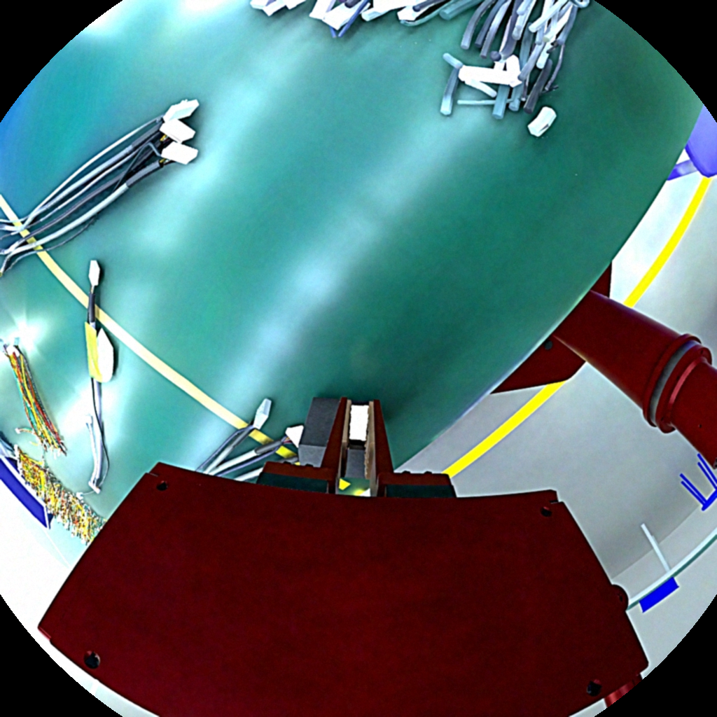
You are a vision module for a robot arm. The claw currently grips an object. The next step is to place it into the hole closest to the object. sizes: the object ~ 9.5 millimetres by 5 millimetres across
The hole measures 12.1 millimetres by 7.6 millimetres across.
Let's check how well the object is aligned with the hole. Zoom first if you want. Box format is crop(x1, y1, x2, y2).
crop(300, 370, 400, 470)
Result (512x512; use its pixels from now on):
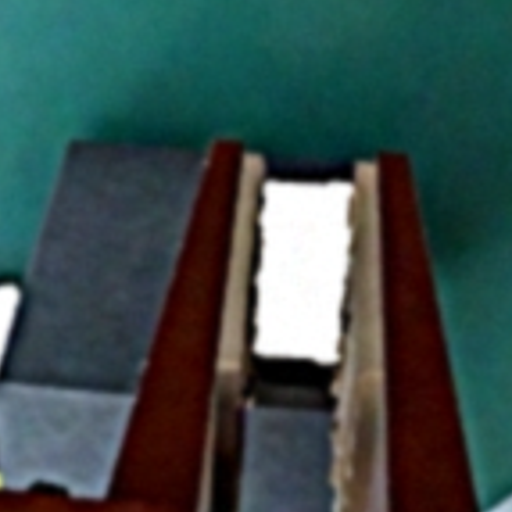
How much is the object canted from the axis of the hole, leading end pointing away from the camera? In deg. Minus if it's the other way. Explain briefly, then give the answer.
If it were straight, the object would be seen about 49° from end-on
It's seen about 54° from end-on
Its rear end leans 54 - 49 = 5° farther from the camera, so its leading end points closer to the camera
Answer: -5
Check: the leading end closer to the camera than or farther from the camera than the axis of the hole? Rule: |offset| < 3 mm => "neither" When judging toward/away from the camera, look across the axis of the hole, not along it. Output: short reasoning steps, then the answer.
Leading end at (294, 347), hole at (312, 364)
Gap along the axis ≈ 0.7 mm
Pushed straight in, it lands at (294, 351)
Its miss has a component of 11.9 px farther from the camera
Scale that way ≈ 5.77 px/mm
Offset = 11.9 / 5.77 = 2.1 mm
Answer: neither
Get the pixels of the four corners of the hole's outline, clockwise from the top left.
(260, 339), (366, 346), (365, 391), (255, 383)
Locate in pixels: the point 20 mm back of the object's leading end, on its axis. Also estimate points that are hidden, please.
(307, 196)
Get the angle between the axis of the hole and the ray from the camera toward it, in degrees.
49°
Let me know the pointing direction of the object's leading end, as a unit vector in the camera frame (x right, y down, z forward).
[-0.07, 0.93, 0.36]
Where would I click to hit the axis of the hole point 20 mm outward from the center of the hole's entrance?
(324, 222)
